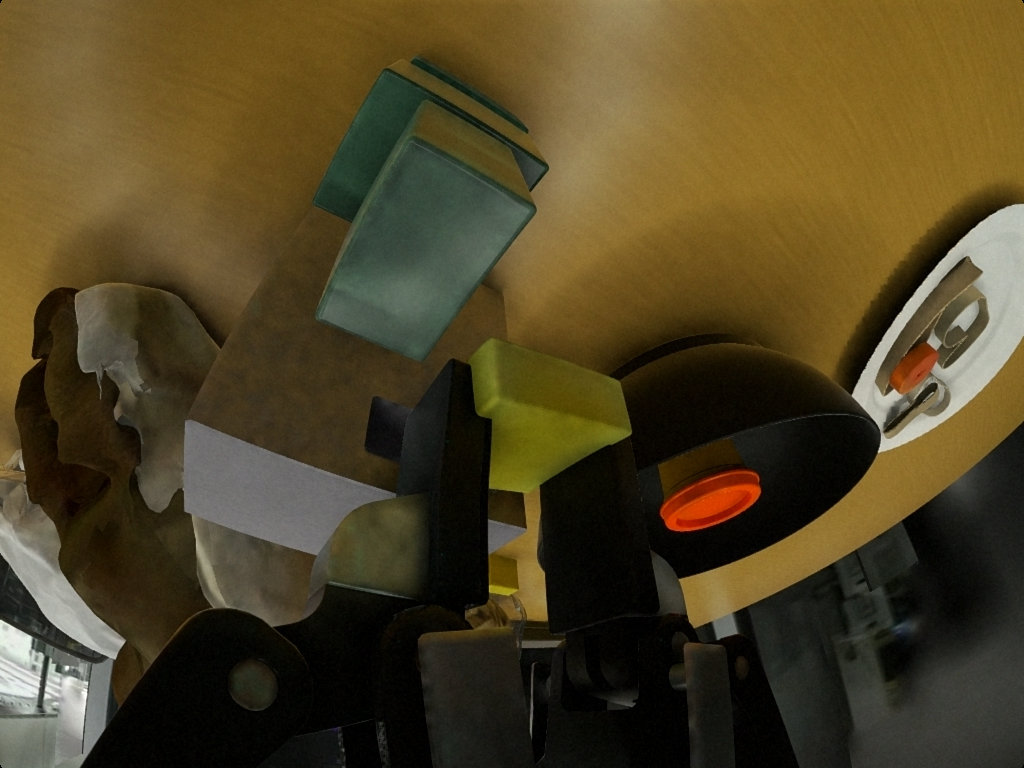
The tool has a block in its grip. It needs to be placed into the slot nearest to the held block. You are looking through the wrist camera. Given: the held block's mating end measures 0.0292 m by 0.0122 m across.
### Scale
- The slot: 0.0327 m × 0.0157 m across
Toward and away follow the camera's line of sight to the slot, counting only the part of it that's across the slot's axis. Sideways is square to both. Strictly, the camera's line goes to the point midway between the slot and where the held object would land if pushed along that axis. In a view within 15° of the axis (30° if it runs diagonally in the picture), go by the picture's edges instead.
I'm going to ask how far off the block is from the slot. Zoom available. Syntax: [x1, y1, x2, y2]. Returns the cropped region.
[290, 330, 630, 670]
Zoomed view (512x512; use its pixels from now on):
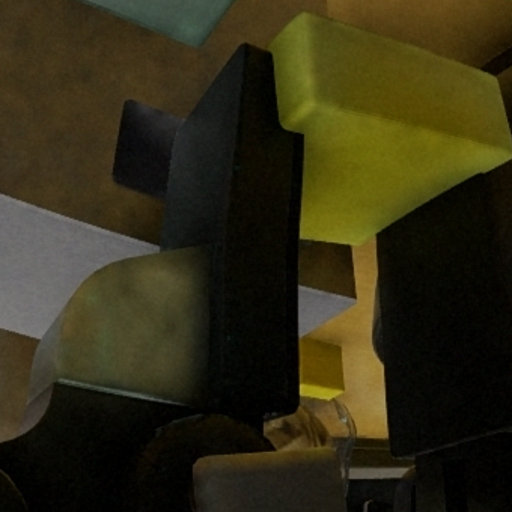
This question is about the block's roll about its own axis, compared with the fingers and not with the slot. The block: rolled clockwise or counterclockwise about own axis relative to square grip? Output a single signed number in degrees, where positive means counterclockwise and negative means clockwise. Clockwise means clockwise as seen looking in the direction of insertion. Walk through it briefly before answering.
Across its leading end, its midline runs from [270, 162] to [274, 238]
Square in the fingers, that would run from [274, 163] to [270, 238]
So it's rolled about 7° counterclockwise
Final answer: 7
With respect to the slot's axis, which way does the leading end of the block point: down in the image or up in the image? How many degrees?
2° up
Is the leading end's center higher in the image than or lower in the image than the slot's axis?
lower
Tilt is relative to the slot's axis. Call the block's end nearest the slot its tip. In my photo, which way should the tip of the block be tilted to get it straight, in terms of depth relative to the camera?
Toward the camera
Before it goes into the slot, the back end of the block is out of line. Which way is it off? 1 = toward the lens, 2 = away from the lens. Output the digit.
1
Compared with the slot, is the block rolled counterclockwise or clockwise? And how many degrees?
7° counterclockwise
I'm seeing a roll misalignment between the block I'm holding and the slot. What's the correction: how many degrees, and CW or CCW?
7° CW
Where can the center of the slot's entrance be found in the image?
[219, 173]
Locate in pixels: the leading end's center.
[272, 199]
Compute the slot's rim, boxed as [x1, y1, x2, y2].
[110, 94, 313, 247]
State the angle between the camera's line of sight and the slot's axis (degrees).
44
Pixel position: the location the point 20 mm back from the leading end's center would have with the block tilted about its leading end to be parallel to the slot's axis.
[357, 121]
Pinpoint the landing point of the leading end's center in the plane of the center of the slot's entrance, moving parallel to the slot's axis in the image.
[255, 215]
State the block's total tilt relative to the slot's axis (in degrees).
9
